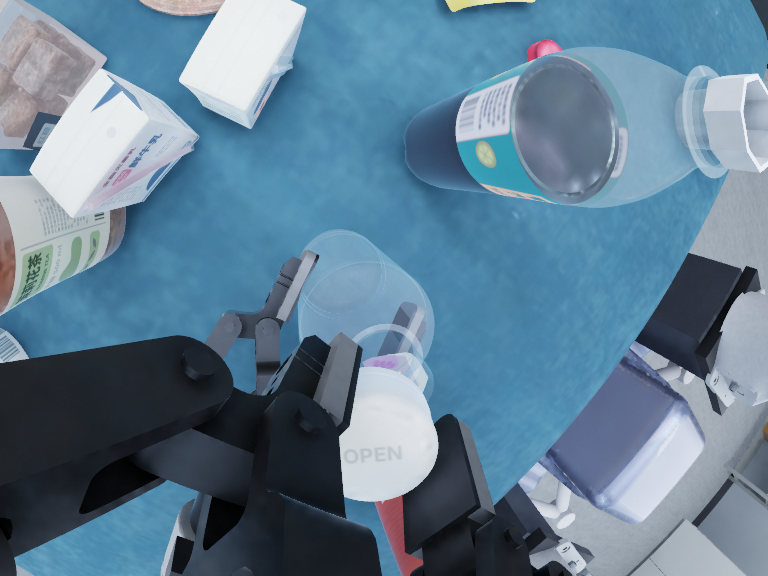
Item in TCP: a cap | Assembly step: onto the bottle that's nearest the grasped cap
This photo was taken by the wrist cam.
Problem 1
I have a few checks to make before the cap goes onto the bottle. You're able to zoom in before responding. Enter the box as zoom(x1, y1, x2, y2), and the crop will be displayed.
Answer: zoom(180, 230, 450, 500)
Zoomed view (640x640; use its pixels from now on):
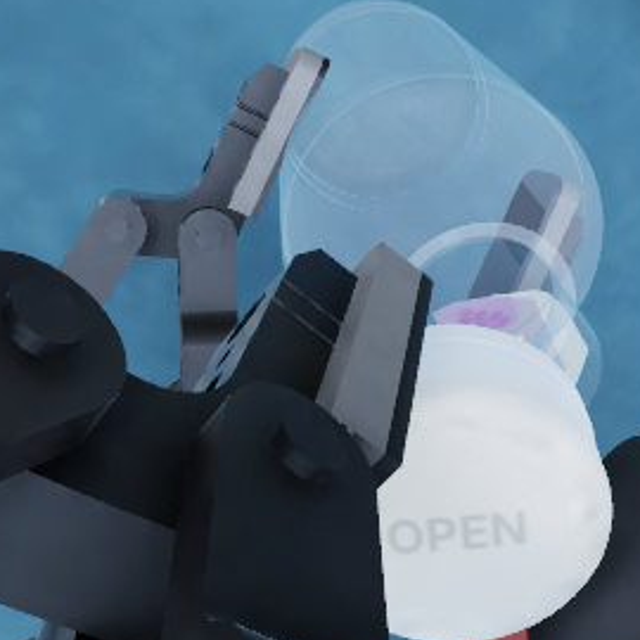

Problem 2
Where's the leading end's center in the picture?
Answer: x=450, y=452

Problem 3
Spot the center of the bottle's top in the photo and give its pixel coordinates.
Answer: x=484, y=317

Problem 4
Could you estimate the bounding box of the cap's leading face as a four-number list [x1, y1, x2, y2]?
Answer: [310, 323, 590, 564]

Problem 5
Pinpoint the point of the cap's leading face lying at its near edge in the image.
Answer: x=400, y=331

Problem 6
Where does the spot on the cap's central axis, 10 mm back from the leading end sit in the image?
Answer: x=454, y=497

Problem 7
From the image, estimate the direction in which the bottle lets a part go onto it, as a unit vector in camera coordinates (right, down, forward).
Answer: [-0.22, -0.27, 0.94]

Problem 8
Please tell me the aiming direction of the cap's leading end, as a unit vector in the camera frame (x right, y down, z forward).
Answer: [-0.07, -0.17, 0.98]

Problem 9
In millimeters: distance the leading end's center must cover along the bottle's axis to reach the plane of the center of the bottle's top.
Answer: 35.4 mm

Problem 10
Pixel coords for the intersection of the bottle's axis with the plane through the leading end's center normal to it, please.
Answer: x=548, y=446

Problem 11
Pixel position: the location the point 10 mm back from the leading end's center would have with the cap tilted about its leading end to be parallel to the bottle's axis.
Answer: x=468, y=504

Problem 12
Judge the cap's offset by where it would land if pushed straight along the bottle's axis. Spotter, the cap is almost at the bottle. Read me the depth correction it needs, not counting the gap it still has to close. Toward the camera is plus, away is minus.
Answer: -4.8 mm

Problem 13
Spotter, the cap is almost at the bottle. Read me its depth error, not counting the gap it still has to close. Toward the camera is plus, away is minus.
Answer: +4.8 mm

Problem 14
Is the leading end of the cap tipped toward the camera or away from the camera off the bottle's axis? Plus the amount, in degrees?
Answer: 9° away

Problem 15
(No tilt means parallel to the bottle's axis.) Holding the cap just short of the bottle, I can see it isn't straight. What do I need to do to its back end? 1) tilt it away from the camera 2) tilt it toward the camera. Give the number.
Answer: 1

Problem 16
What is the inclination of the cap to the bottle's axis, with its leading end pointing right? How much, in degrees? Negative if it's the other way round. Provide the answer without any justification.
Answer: 6

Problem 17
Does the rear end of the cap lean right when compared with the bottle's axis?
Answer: no
